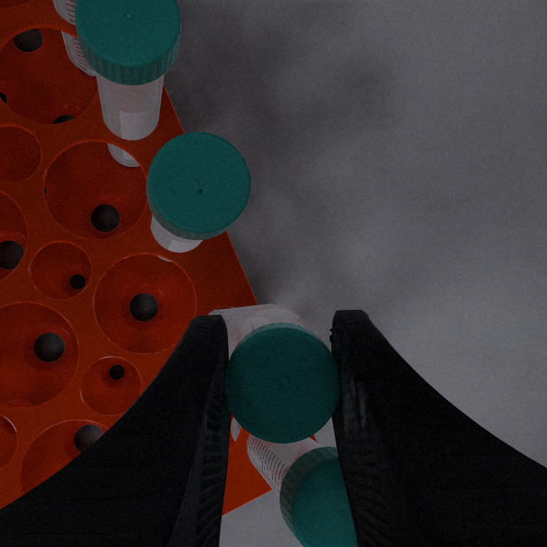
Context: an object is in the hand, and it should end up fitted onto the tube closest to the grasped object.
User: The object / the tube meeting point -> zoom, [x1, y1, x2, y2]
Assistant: [180, 260, 440, 520]
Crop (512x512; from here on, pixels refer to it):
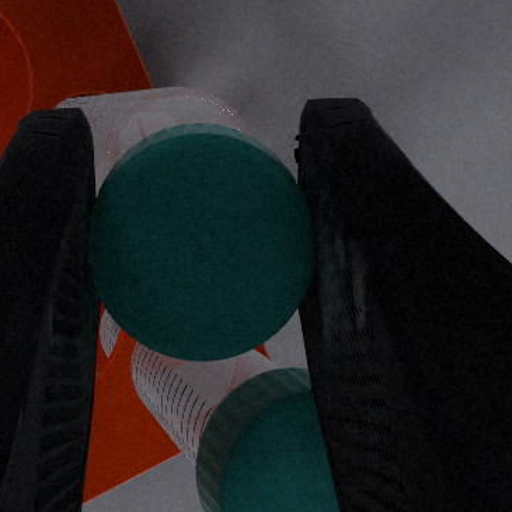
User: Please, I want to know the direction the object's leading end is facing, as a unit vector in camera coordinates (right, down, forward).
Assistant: [-0.01, 0.01, 1.00]
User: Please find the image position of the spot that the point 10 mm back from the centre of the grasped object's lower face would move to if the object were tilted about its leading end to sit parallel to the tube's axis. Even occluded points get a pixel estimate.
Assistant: (224, 240)
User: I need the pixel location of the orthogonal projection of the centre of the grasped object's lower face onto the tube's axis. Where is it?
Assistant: (191, 168)
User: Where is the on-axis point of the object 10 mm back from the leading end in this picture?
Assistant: (201, 247)
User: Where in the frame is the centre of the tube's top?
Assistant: (180, 166)
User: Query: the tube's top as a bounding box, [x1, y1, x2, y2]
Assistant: [100, 86, 257, 247]
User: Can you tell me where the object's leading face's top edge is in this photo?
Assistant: (199, 122)
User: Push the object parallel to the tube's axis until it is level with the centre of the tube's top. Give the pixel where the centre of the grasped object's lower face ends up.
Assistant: (187, 226)
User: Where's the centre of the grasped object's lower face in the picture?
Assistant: (199, 230)
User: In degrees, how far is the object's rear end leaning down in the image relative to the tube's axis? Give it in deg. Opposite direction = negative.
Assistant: 3.7
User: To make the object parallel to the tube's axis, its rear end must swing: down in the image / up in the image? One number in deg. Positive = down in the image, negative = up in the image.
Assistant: -3.7
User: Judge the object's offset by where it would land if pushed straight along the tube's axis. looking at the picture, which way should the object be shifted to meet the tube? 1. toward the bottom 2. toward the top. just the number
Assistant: 2
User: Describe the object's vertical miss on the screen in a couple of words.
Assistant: Too far down
